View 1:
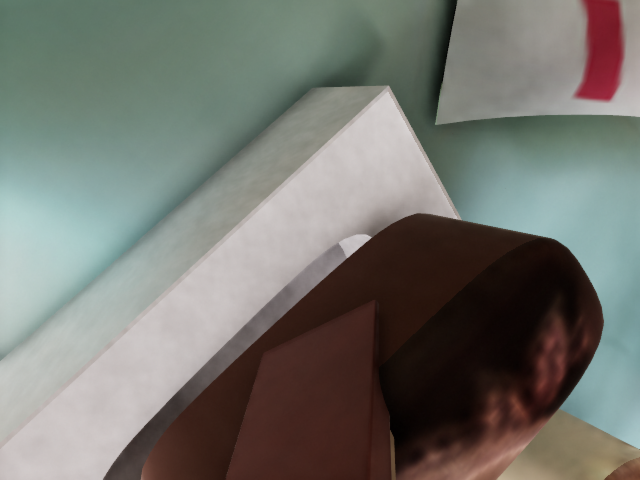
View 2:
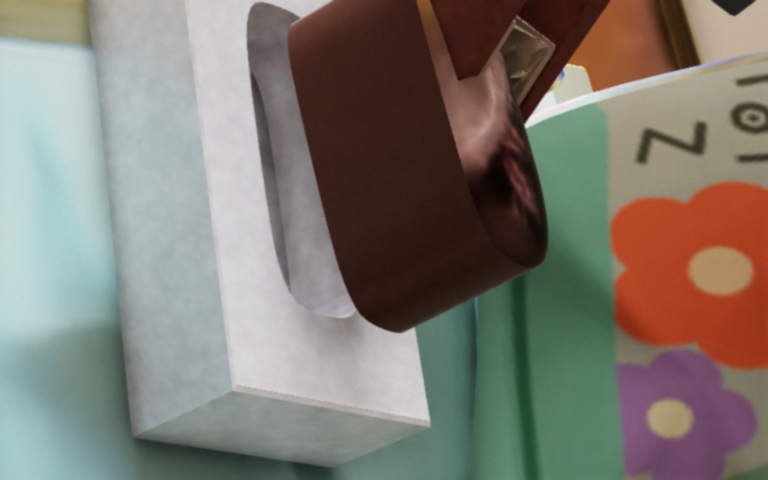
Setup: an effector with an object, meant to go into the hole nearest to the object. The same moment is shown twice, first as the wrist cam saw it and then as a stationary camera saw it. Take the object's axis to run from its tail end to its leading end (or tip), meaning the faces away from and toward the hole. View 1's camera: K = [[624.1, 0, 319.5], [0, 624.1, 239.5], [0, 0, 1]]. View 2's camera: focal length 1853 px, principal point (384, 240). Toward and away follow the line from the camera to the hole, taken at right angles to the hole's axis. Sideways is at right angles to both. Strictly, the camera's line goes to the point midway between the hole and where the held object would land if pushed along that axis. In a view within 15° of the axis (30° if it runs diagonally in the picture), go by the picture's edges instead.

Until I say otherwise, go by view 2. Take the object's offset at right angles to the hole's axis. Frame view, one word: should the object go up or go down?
up
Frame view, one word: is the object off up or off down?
down
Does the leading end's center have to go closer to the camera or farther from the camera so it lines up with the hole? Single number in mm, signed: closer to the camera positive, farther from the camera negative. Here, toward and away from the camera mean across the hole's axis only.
-3.4
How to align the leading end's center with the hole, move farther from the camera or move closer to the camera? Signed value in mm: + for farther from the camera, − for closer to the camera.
3.4
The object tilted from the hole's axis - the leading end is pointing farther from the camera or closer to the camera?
closer
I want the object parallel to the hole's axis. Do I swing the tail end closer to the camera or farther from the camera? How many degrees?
closer, 9 degrees
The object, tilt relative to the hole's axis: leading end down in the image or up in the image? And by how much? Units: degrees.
0 degrees
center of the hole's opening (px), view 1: (265, 386)
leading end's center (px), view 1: (318, 369)
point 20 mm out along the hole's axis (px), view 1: (313, 427)
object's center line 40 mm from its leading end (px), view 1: (423, 463)
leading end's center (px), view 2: (347, 174)
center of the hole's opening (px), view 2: (302, 156)
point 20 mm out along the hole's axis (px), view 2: (363, 122)
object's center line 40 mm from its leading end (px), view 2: (489, 96)
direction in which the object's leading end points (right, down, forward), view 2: [-0.79, 0.42, 0.45]
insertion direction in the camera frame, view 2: [-0.73, 0.36, 0.58]
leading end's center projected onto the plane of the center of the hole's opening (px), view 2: (312, 192)
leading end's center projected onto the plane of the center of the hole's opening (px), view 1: (291, 350)
